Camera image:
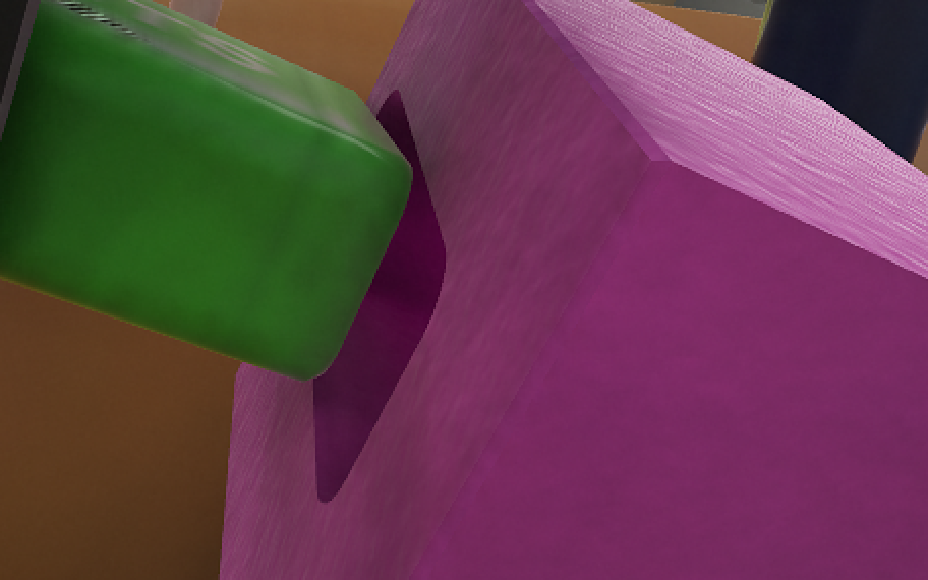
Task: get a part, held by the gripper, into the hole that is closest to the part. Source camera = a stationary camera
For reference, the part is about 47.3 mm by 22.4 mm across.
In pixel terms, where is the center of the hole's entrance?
[363, 264]

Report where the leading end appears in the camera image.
[343, 220]

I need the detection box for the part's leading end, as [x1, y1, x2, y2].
[291, 97, 416, 387]

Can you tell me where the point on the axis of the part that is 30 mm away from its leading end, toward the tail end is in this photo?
[55, 104]

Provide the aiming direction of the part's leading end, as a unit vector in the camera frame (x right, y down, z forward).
[0.87, 0.36, 0.34]

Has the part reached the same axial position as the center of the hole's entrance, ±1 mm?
Yes

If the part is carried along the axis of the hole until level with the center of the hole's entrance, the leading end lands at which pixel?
[349, 222]

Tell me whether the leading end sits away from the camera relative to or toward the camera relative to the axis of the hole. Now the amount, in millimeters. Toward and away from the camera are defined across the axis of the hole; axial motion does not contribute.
Away, 12.6 mm

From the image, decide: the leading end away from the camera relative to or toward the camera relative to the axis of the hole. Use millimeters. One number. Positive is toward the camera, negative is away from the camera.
-12.6

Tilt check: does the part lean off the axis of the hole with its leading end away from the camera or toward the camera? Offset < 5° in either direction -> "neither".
neither

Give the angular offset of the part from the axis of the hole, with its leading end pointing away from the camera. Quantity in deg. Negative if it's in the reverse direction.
-1

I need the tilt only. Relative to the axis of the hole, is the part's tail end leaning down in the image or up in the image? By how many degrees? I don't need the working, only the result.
Up, 1°

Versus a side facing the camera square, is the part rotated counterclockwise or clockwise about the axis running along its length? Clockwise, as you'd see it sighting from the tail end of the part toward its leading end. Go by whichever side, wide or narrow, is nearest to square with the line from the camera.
Clockwise

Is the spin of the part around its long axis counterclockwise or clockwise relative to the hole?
Counterclockwise

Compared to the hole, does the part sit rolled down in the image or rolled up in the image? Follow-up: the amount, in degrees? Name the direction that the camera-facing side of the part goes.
Up, 10°

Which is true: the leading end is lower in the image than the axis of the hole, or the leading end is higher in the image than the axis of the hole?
Higher

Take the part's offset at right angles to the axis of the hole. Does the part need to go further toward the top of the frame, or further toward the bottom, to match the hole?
Further toward the bottom
